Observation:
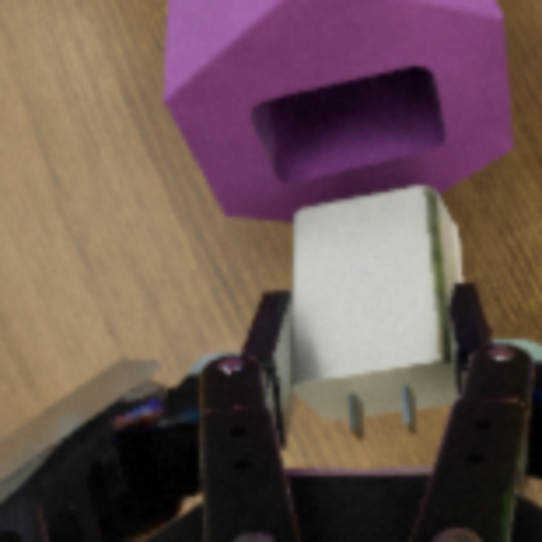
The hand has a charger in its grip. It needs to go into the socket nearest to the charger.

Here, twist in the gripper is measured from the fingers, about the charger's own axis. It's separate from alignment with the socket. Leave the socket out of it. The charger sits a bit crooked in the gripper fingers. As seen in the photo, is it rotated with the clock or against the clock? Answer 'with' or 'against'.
against
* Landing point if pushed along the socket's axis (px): [372, 200]

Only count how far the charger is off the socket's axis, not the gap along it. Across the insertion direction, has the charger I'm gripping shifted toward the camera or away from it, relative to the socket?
It has shifted away from the camera.

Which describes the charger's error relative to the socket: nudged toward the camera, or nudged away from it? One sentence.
It's nudged away from the camera.
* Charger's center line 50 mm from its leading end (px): [381, 402]

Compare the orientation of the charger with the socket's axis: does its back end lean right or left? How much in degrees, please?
Left, 8 degrees

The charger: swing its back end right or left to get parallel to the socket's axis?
Right
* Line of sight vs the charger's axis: 53 degrees
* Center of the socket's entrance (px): [351, 126]
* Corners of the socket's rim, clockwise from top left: [244, 106], [433, 60], [447, 146], [279, 186]
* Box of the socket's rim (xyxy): [244, 60, 447, 186]

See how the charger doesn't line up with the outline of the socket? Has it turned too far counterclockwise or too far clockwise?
counterclockwise
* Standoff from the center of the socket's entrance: 7.1 mm

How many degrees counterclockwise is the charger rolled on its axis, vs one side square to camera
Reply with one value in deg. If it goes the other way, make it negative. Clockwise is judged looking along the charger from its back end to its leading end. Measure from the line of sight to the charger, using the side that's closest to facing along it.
18
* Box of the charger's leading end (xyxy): [295, 182, 457, 258]
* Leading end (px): [376, 221]
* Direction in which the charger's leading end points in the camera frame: [-0.01, -0.80, 0.59]
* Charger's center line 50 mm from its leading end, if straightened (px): [411, 399]
